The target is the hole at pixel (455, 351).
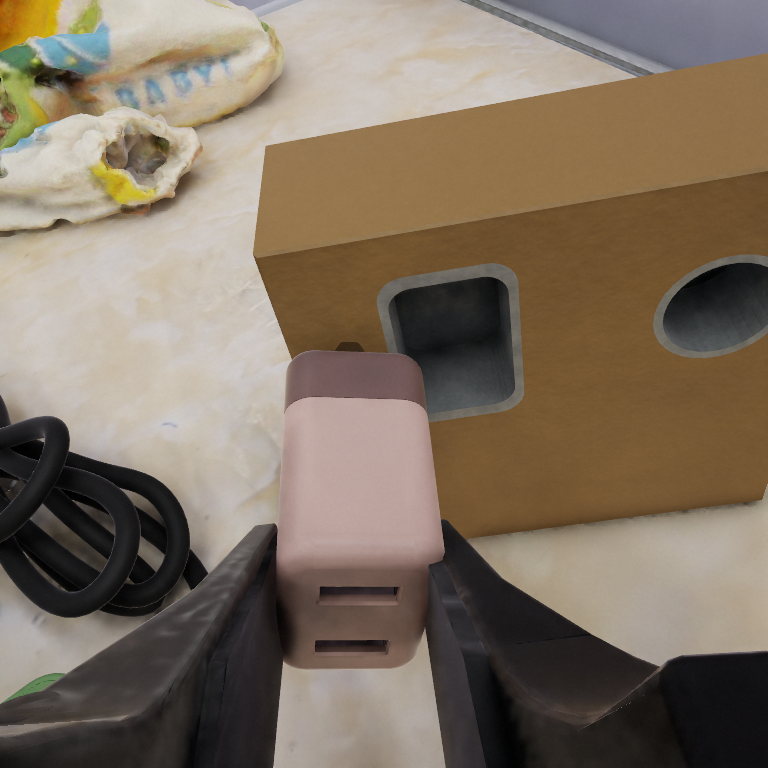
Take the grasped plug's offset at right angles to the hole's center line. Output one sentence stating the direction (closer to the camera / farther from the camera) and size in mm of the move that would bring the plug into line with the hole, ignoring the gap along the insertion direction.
Move it 7.2 mm farther from the camera.
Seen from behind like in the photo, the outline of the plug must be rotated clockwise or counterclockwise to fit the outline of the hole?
counterclockwise
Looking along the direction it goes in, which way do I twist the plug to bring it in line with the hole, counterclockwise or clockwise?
Twist it 16° counterclockwise.
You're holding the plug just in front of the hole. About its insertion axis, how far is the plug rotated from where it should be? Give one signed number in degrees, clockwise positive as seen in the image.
+16°
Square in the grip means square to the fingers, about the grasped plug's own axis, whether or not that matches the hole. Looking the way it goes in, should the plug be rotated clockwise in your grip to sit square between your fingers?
No
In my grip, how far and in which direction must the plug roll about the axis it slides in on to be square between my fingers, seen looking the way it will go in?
7° counterclockwise
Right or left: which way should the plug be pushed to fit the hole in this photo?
It should be pushed to the right.
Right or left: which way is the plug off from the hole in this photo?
It's off to the left.
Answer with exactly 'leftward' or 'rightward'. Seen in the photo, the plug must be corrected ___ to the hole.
rightward
